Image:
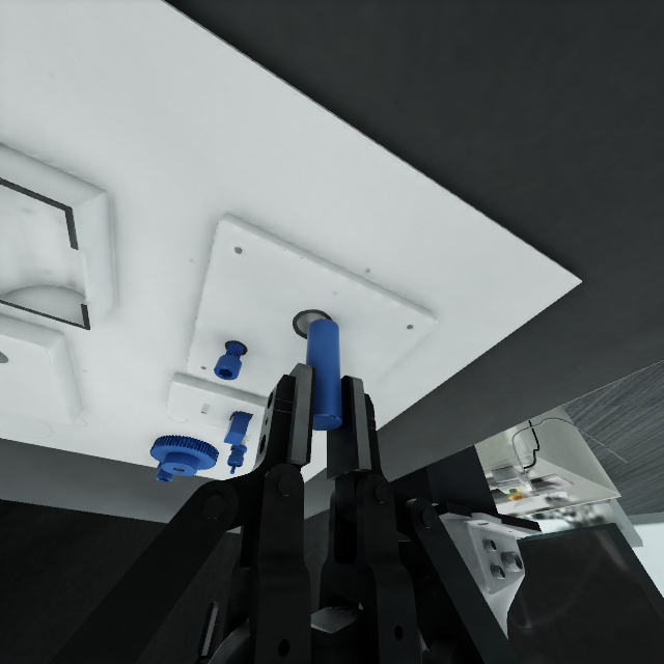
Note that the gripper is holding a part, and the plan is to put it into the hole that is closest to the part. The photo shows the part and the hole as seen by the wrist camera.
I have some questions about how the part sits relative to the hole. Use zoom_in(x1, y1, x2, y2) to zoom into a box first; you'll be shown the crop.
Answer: zoom_in(220, 280, 380, 440)
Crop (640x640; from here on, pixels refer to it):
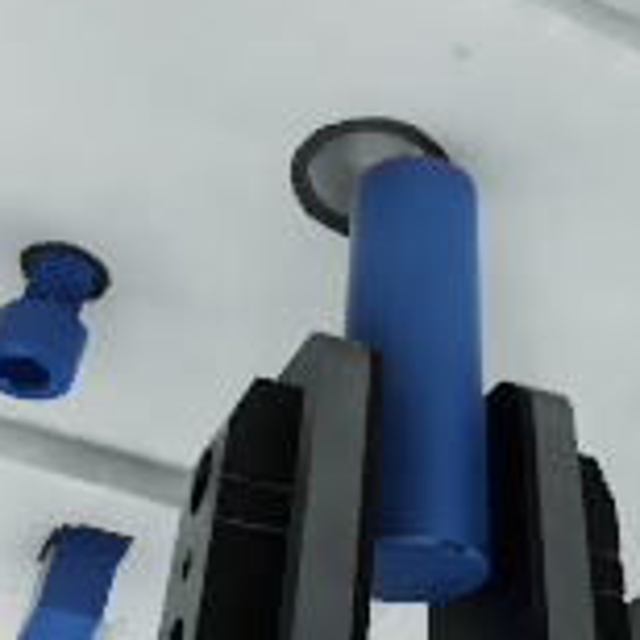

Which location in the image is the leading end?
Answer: x=415, y=195

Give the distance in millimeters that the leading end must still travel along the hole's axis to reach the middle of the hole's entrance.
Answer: 3.8 mm

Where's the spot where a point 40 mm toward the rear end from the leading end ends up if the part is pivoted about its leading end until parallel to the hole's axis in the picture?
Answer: x=393, y=463

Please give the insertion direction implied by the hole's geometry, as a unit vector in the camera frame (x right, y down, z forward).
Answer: [0.03, -0.69, 0.73]

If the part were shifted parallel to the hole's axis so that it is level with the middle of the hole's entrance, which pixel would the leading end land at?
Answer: x=417, y=175

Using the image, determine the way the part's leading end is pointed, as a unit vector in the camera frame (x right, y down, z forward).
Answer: [0.00, -0.76, 0.65]

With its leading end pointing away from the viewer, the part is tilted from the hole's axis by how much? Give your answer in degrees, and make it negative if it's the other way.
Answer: -5

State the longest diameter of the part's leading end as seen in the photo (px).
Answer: 125 px

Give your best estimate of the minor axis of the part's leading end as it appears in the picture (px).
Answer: 83 px

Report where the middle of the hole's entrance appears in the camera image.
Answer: x=373, y=182

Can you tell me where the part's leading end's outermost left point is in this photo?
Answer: x=353, y=190

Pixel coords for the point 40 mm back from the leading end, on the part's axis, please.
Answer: x=409, y=483

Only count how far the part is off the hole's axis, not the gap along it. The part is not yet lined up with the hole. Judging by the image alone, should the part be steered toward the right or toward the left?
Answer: Toward the left

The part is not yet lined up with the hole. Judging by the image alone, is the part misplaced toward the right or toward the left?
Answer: Toward the right

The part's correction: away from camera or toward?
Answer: Away from the camera.

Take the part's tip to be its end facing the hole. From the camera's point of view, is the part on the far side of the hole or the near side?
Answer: The near side
